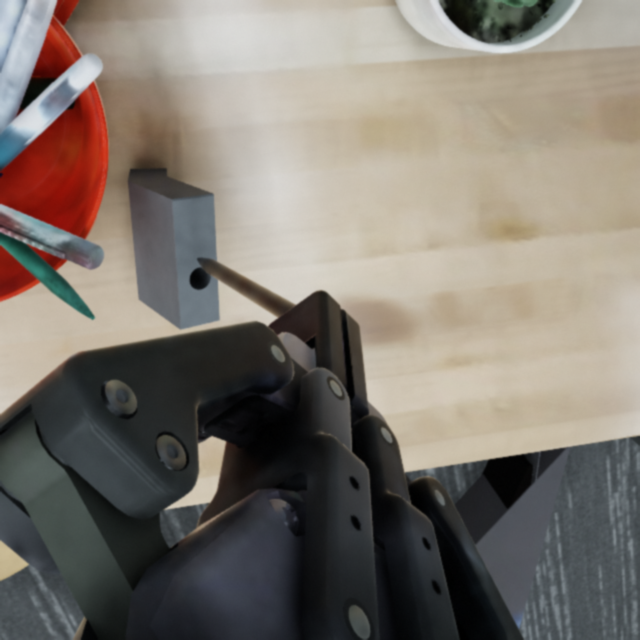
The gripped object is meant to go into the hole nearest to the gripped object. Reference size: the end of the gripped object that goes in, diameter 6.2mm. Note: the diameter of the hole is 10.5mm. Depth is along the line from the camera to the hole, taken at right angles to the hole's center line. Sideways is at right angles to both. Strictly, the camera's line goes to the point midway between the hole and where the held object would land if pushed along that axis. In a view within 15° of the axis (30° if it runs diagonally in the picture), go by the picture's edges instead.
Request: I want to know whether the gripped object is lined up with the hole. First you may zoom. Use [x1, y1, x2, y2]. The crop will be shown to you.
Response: [150, 190, 260, 300]
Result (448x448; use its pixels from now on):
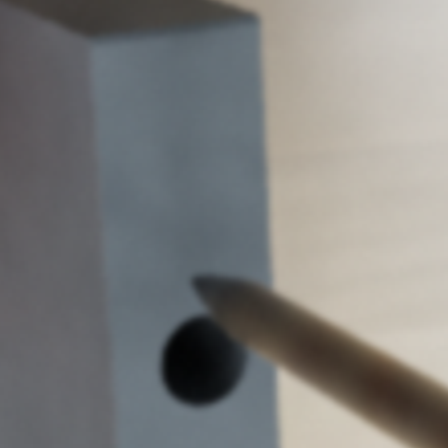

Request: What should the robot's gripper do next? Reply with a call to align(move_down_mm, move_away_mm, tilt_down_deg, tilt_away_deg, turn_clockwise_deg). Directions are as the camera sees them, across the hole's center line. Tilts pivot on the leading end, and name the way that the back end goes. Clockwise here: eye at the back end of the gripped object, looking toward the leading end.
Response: align(7.1, 6.9, -1, 15, 0)

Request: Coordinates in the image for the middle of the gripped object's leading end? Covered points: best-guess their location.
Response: (198, 282)

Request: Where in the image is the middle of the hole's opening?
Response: (204, 360)

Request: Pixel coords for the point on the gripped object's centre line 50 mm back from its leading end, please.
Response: (323, 355)

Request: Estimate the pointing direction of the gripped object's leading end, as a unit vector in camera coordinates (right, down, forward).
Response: [-0.38, -0.21, 0.90]

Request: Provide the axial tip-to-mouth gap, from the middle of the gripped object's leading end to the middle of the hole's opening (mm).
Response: 2 mm

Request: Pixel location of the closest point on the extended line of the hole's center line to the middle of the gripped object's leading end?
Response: (214, 366)

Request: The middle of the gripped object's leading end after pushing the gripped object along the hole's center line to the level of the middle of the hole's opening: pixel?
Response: (188, 277)
